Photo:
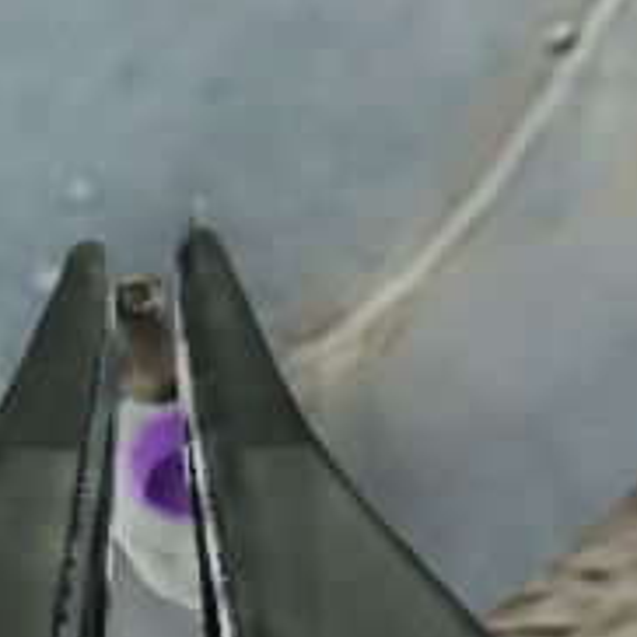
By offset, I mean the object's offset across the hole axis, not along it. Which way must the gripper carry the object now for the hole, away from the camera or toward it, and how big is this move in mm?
Toward the camera, 8.3 mm.

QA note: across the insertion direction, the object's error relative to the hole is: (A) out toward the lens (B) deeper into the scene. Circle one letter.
B
